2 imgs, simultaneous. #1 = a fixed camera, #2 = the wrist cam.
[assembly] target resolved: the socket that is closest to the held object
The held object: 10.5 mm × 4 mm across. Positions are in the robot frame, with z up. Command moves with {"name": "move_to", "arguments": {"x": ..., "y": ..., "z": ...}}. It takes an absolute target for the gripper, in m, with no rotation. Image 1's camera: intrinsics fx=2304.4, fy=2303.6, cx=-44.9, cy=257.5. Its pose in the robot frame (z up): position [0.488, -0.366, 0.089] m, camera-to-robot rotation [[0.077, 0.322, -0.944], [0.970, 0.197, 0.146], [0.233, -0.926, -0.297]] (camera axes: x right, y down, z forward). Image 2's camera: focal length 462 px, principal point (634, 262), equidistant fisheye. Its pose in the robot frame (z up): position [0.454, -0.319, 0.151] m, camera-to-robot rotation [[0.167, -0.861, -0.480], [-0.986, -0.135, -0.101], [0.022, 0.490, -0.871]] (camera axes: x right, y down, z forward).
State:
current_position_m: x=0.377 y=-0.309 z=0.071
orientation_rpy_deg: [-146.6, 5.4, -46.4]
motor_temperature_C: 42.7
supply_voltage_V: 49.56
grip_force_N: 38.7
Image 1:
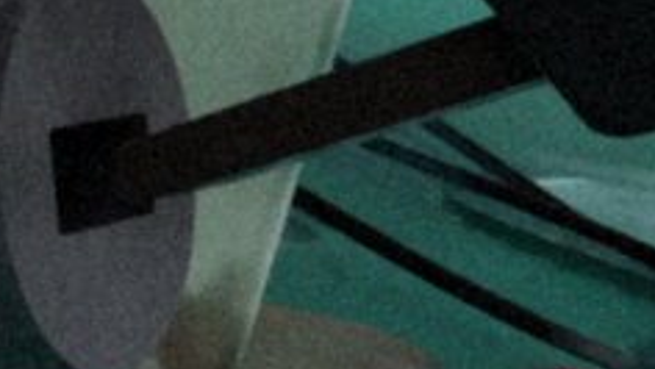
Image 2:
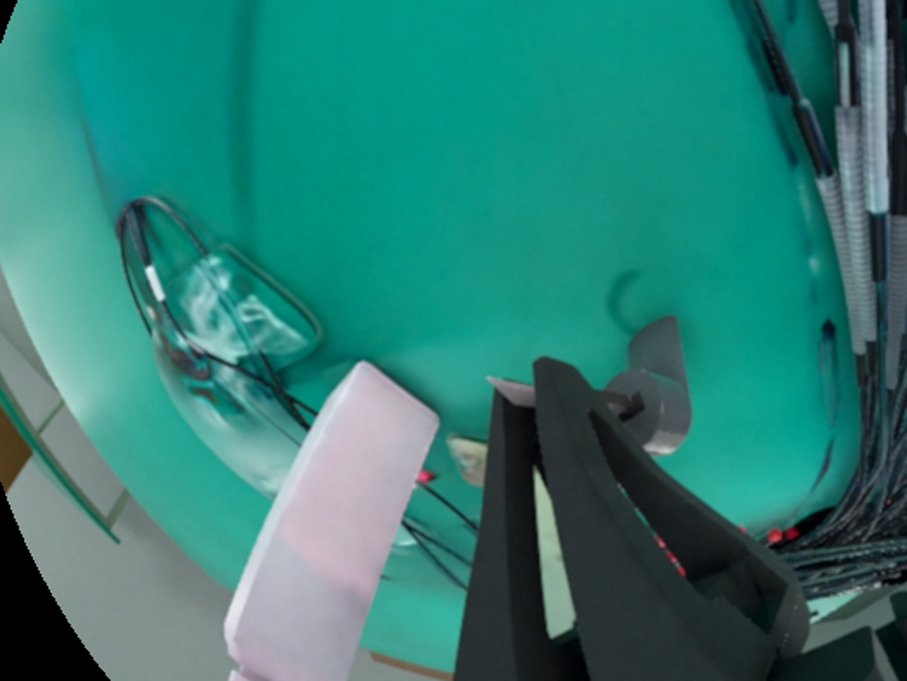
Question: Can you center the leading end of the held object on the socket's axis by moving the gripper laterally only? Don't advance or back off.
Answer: {"name": "move_to", "arguments": {"x": 0.377, "y": -0.309, "z": 0.071}}
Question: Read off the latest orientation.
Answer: [-146.6, 5.4, -46.4]
